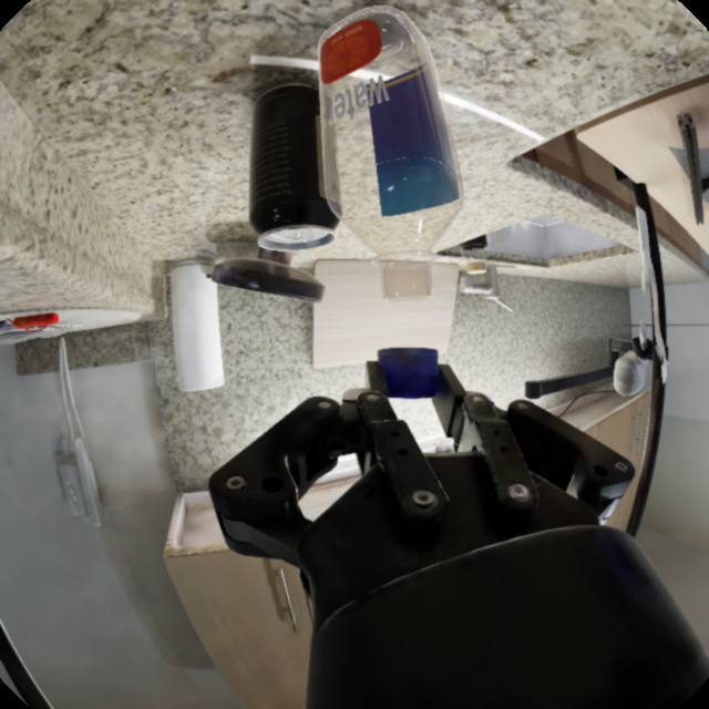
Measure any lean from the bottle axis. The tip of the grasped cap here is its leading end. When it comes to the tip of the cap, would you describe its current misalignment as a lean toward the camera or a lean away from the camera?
Away
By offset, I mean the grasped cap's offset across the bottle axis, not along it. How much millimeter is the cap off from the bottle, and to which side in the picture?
2.0 mm to the left
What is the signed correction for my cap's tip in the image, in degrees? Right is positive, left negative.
-3.5°
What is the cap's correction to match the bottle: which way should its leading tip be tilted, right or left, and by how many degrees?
Left, 3.5 degrees
